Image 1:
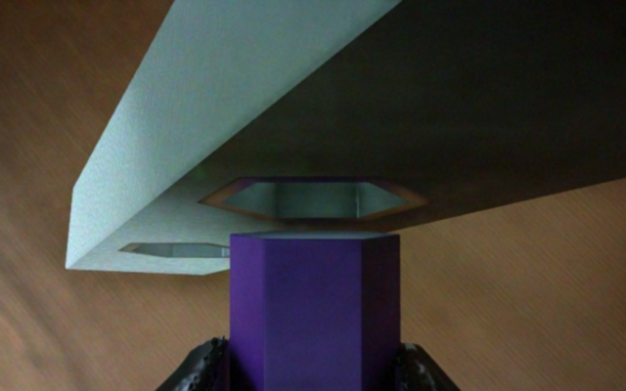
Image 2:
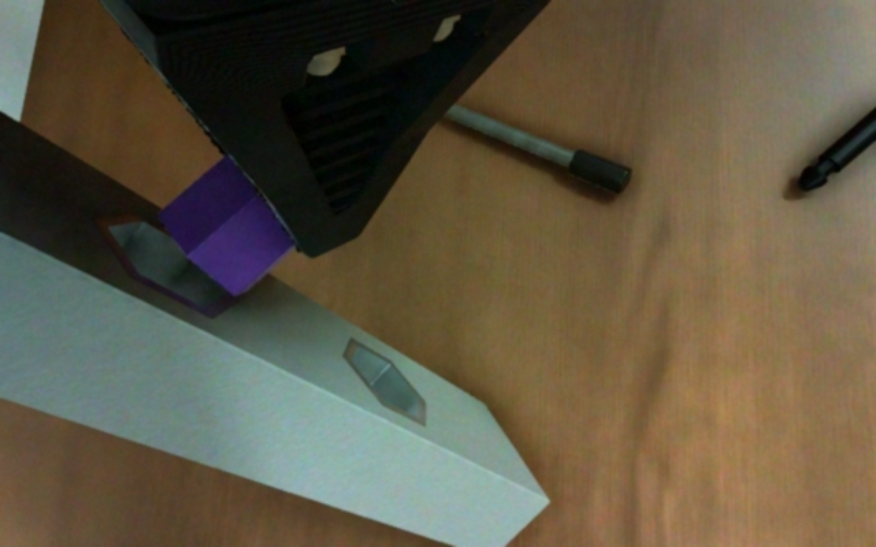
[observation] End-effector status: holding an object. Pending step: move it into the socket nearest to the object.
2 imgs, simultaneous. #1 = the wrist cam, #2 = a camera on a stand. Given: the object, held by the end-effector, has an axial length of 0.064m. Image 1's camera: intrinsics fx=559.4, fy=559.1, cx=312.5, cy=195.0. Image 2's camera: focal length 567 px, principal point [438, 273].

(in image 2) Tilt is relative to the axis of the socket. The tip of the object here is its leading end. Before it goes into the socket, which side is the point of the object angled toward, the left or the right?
It's angled toward the left.

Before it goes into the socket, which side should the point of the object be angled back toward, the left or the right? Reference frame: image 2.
It should be angled back toward the right.

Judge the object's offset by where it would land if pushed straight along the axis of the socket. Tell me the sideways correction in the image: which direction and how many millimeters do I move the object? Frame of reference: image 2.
Left, 4.3 mm

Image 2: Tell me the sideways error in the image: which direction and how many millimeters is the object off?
Right, 4.3 mm

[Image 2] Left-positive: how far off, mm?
-4.3 mm

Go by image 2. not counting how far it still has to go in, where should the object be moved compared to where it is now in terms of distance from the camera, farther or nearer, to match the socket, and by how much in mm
nearer, 4.6 mm

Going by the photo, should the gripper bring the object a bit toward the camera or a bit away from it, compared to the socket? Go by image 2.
A bit toward the camera, 4.6 mm.

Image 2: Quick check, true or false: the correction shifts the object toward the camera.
True

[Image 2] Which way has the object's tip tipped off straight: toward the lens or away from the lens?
Toward the lens, by 9°.
